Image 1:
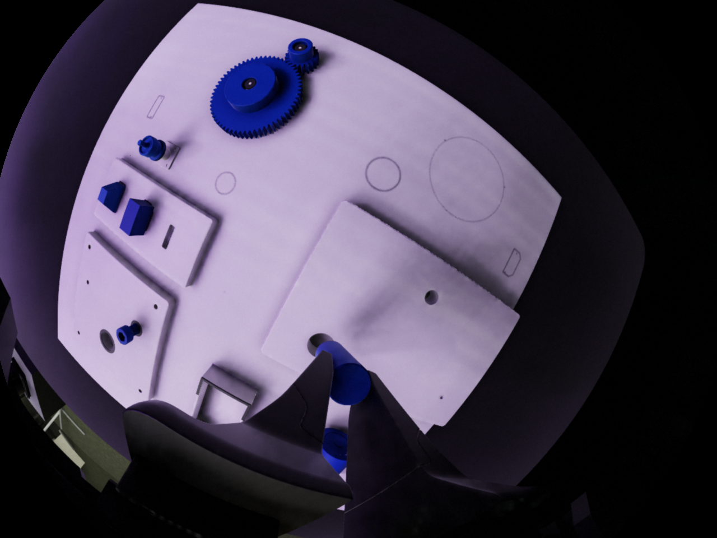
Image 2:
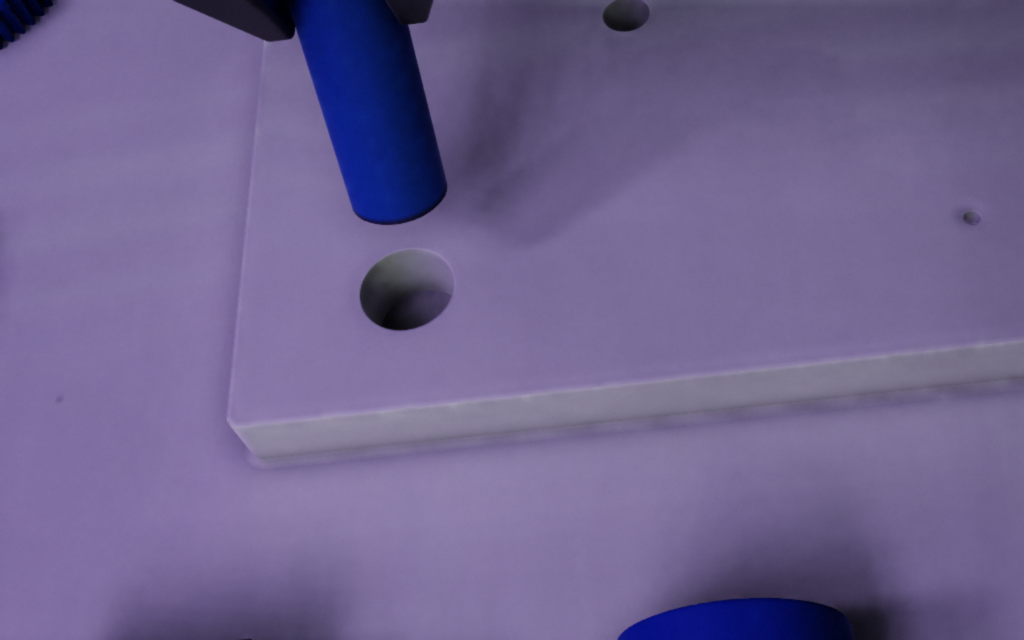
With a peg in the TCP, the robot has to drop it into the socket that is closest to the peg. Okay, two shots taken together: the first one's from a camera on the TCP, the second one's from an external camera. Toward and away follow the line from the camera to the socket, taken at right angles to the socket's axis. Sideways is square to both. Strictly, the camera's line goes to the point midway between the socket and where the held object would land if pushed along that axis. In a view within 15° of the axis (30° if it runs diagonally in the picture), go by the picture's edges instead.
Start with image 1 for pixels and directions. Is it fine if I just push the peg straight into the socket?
Not yet. Tilt the peg's tail end 7° left and 15° to the far side, pivoting on its leading end. Shift the peg 5.4 mm left and 3.7 mm to the far side. Then slide it straight in.
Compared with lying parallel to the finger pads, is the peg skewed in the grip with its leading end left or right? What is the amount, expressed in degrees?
Right, 1°
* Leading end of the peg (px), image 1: x=330, y=355
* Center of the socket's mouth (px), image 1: x=321, y=346
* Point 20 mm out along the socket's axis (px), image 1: x=319, y=361
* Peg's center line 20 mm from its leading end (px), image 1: x=336, y=364
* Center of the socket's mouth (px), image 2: x=406, y=288
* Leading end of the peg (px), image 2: x=400, y=196
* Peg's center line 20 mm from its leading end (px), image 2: x=371, y=92
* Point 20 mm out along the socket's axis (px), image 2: x=377, y=221
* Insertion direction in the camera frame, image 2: [0.16, 0.52, 0.84]
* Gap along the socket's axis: 18.6 mm
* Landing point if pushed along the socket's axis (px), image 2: x=425, y=259
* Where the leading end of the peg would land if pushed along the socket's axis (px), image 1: x=330, y=341
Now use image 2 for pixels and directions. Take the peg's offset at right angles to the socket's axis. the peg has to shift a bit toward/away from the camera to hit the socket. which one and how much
toward, 4.3 mm
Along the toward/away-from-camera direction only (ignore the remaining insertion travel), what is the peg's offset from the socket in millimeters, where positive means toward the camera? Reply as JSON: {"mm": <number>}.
{"mm": -4.3}
